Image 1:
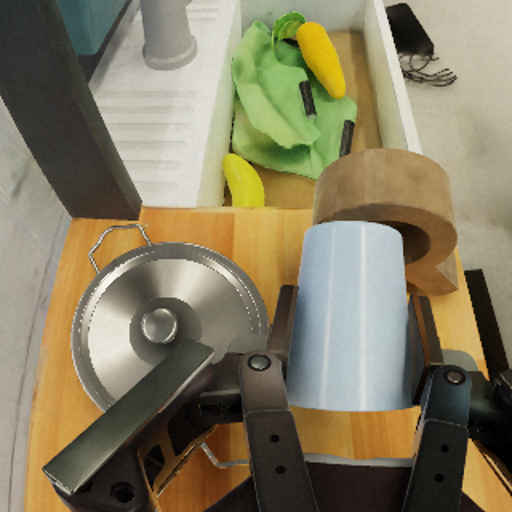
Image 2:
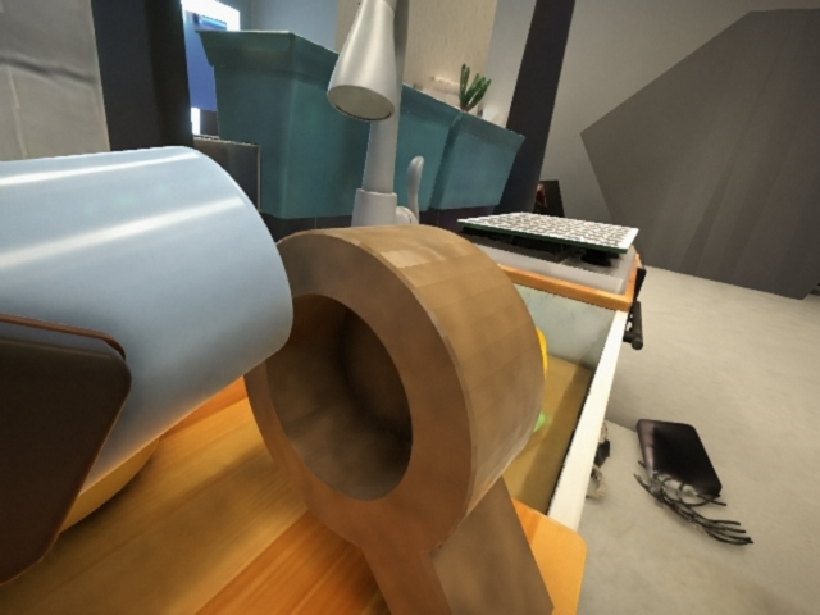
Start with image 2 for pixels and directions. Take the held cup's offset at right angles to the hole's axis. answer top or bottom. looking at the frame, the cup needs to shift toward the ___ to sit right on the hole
bottom
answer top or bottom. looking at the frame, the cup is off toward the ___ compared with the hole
top
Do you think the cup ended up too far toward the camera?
No
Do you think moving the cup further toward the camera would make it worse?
No
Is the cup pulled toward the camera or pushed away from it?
pushed
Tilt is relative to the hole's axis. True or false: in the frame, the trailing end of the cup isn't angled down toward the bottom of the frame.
False
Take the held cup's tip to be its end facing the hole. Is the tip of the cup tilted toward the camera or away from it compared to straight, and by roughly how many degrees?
Toward the camera, 7°
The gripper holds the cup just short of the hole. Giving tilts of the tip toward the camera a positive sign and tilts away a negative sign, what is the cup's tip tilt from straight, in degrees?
+7°
